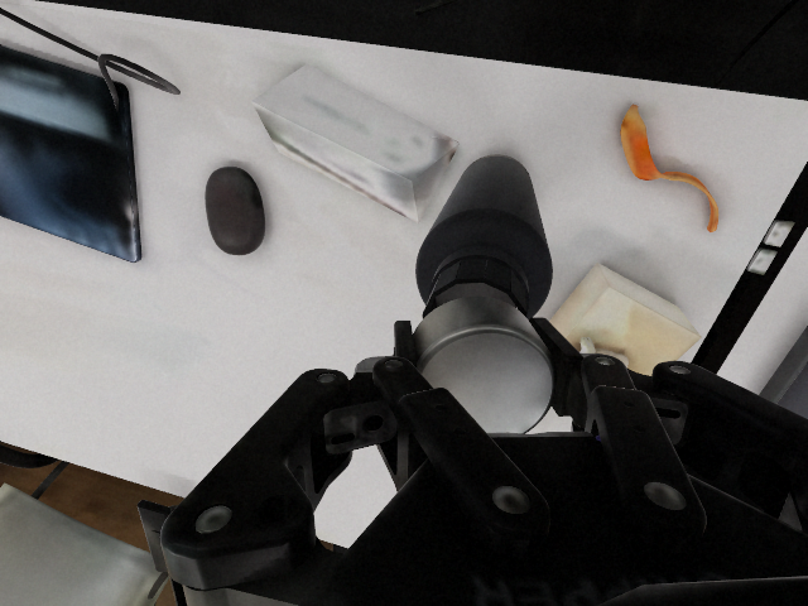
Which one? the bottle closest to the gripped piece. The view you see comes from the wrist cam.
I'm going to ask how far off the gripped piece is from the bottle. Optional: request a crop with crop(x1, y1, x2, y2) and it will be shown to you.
crop(360, 220, 590, 450)
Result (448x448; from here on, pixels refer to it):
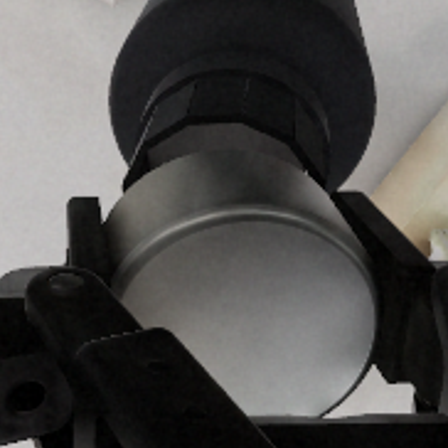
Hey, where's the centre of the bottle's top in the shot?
(222, 207)
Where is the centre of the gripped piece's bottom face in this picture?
(219, 265)
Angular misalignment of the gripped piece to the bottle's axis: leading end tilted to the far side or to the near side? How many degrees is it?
far side, 5°
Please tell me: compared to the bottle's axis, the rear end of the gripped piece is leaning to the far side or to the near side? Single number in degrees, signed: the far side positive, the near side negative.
-5
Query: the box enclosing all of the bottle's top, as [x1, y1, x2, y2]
[122, 114, 326, 290]
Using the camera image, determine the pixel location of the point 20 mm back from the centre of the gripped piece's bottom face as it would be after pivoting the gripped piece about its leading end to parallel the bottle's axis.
(210, 328)
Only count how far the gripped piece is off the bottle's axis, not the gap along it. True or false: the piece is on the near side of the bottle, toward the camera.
False
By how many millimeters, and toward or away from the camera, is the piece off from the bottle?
3.7 mm away from the camera.
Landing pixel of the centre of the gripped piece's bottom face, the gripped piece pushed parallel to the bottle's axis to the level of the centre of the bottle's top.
(225, 222)
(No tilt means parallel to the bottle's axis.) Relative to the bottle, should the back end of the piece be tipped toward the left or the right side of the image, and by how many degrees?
Toward the left side, 13 degrees
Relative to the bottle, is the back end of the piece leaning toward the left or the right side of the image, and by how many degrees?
Toward the right side, 13 degrees
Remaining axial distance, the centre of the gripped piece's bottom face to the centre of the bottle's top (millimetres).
16.8 mm
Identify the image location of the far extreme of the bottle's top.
(210, 290)
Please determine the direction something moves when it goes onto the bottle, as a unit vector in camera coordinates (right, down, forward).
[0.22, -0.44, 0.87]
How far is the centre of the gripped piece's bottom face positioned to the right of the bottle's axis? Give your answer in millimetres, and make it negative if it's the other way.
1.1
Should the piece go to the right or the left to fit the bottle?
It should go to the left.
